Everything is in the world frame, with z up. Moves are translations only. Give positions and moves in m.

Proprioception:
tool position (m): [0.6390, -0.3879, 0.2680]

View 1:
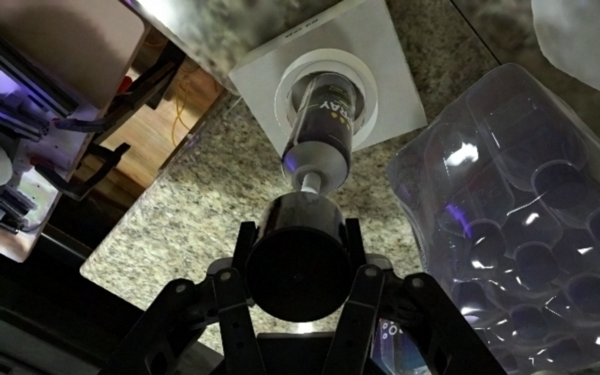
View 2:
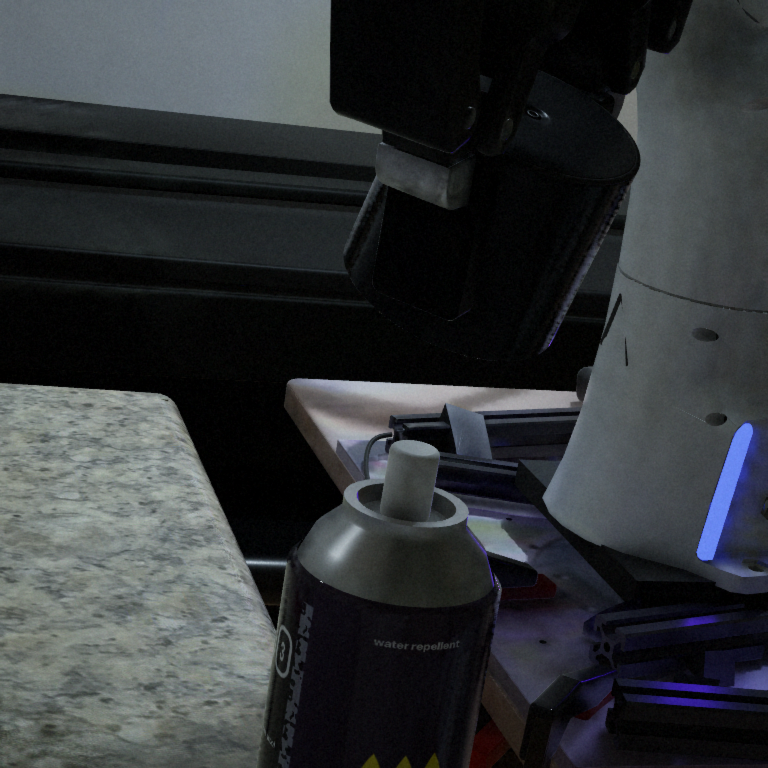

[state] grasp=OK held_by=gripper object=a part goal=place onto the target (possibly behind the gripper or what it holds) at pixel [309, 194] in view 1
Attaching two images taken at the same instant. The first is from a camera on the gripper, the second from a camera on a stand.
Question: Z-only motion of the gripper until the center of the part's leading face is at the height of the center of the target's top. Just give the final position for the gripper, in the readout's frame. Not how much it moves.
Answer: [0.6390, -0.3879, 0.2286]
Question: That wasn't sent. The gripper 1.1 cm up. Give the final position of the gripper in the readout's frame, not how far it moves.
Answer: [0.6390, -0.3879, 0.2790]
